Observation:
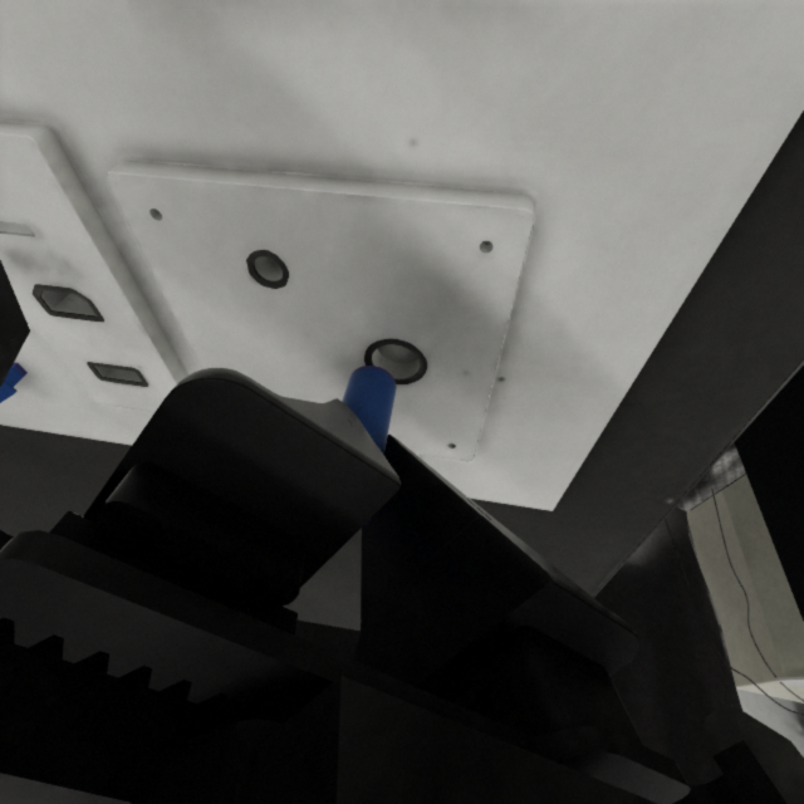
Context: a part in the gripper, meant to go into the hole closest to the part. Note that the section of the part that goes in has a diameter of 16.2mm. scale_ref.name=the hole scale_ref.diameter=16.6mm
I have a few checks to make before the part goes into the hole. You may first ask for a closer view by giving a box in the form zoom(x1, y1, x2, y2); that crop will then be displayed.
zoom(310, 320, 450, 460)
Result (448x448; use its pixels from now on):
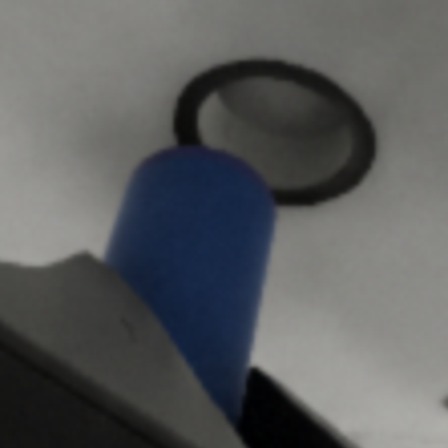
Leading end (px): (201, 205)
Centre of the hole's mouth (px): (274, 136)
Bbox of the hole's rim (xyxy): [196, 77, 352, 191]
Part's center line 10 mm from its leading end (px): (184, 267)
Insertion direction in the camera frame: [0.17, -0.76, 0.63]
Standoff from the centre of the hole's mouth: 8.4 mm
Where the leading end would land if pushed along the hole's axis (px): (217, 148)
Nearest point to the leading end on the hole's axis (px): (259, 194)
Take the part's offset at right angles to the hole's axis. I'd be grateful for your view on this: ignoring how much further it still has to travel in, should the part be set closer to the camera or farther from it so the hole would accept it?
closer
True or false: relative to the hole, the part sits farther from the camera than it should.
True
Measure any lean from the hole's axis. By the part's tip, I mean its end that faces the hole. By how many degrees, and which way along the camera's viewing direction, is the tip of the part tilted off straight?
10° away from the camera
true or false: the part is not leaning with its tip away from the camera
false
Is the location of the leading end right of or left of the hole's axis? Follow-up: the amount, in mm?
5.5 mm left
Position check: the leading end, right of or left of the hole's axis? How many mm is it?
5.5 mm left
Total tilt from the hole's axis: 10°
